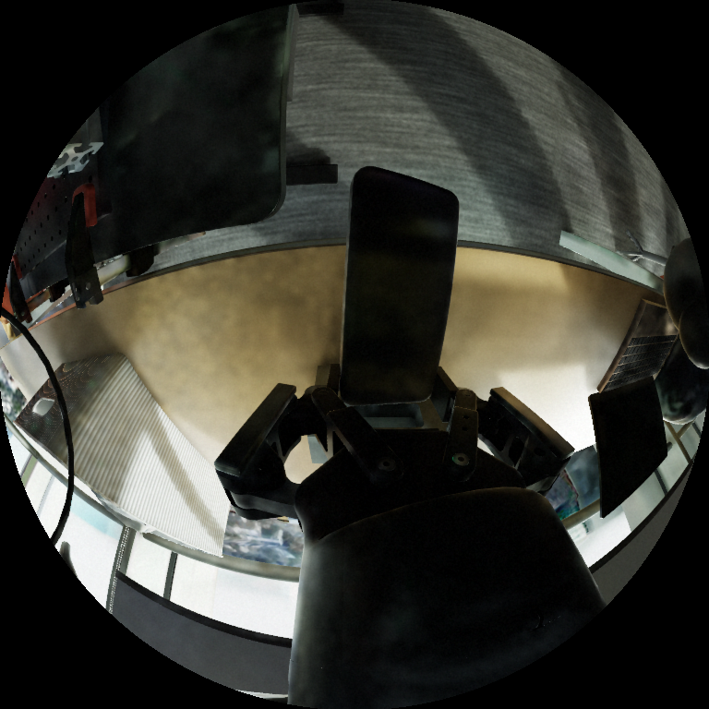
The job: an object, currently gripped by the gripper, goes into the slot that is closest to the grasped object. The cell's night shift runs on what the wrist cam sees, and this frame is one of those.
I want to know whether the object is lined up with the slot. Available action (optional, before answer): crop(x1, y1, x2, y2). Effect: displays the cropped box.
crop(180, 110, 550, 480)
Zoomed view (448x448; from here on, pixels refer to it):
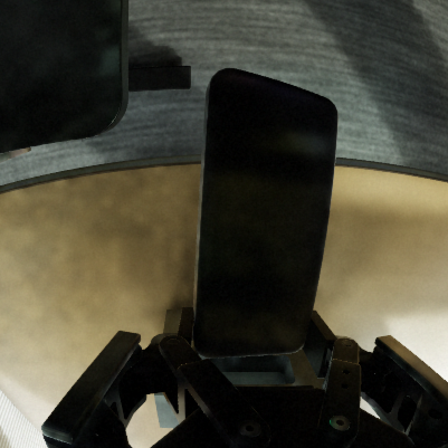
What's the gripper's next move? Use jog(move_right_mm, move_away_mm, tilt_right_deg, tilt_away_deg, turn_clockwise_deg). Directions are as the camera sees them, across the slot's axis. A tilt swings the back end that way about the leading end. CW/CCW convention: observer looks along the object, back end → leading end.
jog(-0.9, 0.3, 3, -11, 5)
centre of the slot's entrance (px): (241, 369)
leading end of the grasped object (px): (247, 347)
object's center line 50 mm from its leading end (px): (257, 266)
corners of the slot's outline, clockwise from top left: (188, 354), (289, 355), (296, 383), (186, 383)
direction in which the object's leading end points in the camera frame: [-0.05, 0.89, 0.44]
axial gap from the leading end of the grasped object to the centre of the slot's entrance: 21 mm
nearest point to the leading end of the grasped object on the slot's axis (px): (245, 347)
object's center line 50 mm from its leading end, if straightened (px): (260, 275)
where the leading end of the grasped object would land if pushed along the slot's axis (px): (242, 370)
